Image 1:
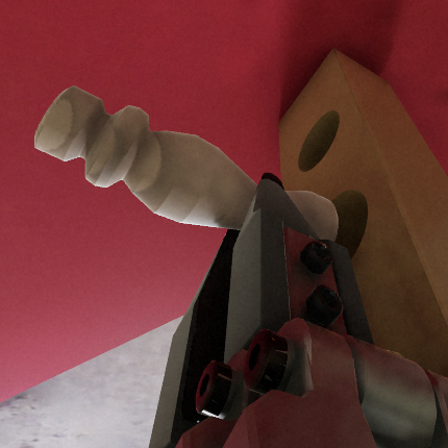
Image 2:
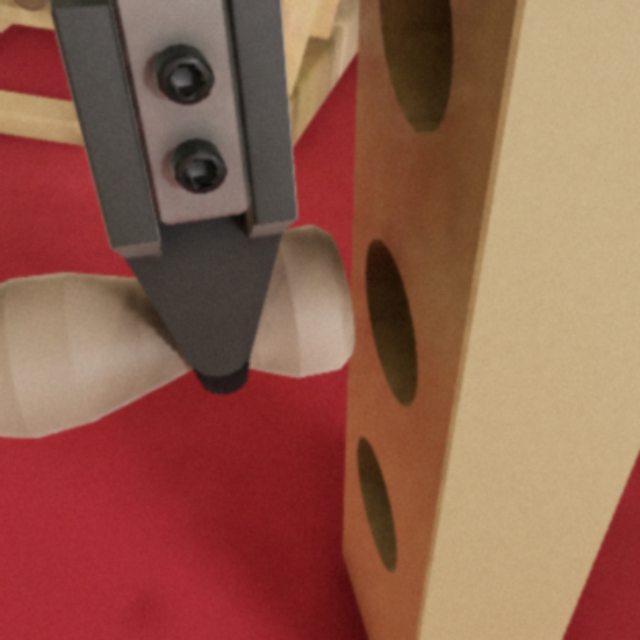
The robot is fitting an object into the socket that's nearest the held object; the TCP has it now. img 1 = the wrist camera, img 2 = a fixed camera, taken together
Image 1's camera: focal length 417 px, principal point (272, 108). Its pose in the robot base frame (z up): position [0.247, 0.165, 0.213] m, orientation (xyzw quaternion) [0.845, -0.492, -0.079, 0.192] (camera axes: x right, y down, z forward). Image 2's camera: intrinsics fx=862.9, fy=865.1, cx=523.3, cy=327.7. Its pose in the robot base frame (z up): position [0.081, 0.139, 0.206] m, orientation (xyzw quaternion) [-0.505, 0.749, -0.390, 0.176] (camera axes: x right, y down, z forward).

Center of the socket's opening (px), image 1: (336, 232)
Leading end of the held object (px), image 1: (316, 240)
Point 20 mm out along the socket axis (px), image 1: (281, 205)
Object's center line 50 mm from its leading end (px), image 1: (155, 159)
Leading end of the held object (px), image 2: (339, 294)
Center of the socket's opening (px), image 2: (389, 323)
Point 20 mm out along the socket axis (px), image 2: (266, 343)
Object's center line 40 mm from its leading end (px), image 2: (53, 338)
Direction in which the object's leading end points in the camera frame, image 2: [0.92, -0.17, 0.36]
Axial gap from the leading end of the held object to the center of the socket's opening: 9 mm
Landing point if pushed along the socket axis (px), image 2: (392, 286)
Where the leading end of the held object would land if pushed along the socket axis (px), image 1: (340, 251)
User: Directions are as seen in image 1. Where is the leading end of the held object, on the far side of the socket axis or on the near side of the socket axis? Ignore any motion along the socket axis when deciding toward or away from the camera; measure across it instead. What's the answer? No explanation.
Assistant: Near side
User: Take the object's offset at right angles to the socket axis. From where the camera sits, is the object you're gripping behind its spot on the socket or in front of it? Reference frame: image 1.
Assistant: In front
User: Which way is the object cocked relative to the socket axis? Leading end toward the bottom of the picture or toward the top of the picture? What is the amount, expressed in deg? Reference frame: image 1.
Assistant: Down, 1°
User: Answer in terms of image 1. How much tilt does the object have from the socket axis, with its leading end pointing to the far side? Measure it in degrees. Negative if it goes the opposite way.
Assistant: 0
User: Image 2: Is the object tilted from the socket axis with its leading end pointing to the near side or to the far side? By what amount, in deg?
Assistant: Near side, 1°
